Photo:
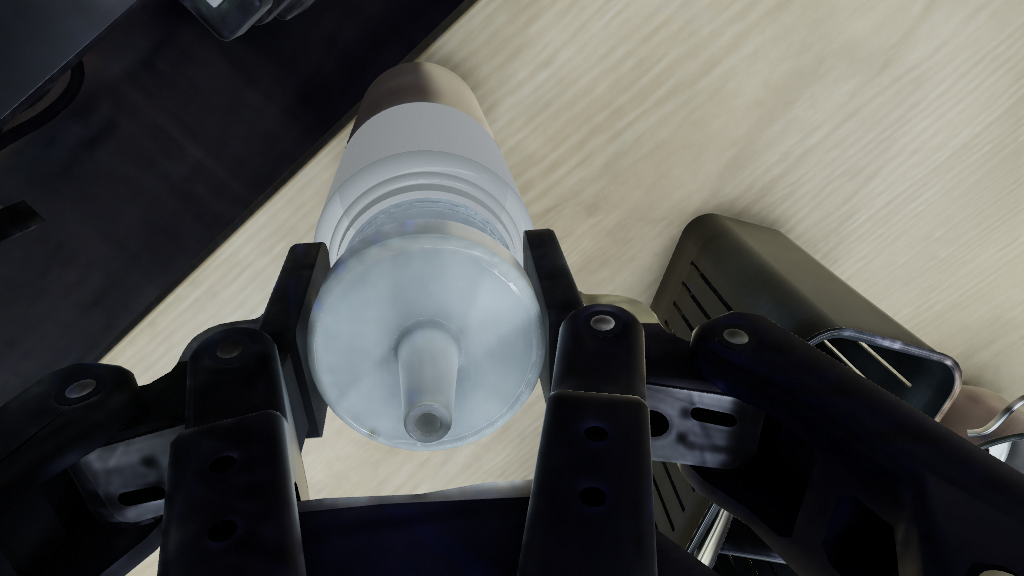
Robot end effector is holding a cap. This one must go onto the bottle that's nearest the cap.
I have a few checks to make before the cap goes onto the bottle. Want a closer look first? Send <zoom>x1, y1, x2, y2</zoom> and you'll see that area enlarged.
<zoom>270, 180, 640, 550</zoom>
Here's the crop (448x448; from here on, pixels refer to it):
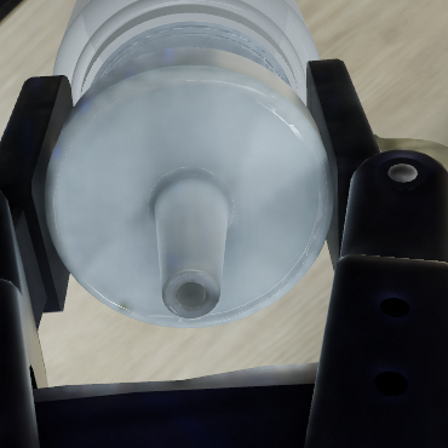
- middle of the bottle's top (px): (192, 133)
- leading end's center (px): (192, 177)
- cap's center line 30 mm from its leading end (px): (191, 278)
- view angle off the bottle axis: 26 deg
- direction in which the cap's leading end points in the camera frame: [-0.11, -0.33, 0.94]
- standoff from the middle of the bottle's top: 14.2 mm
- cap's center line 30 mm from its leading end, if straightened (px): (197, 304)
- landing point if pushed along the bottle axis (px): (190, 134)

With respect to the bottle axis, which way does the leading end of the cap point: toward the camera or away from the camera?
away

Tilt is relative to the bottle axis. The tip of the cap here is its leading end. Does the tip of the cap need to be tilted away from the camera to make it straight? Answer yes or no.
no

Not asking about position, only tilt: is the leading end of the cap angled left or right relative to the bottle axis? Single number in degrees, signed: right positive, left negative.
1
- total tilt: 7 deg
